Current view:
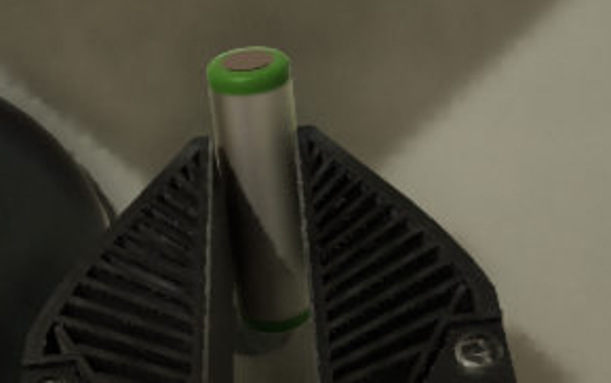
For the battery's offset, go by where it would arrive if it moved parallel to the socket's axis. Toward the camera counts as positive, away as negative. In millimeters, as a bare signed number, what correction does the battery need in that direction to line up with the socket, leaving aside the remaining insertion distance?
-6.5
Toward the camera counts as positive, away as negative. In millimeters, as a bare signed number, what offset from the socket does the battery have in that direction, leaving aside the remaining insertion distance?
6.5
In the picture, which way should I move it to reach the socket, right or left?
left
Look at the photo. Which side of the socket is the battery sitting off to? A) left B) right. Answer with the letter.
B
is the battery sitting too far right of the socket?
yes
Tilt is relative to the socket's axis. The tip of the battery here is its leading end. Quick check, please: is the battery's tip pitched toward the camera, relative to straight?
Yes
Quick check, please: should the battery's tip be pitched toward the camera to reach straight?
No
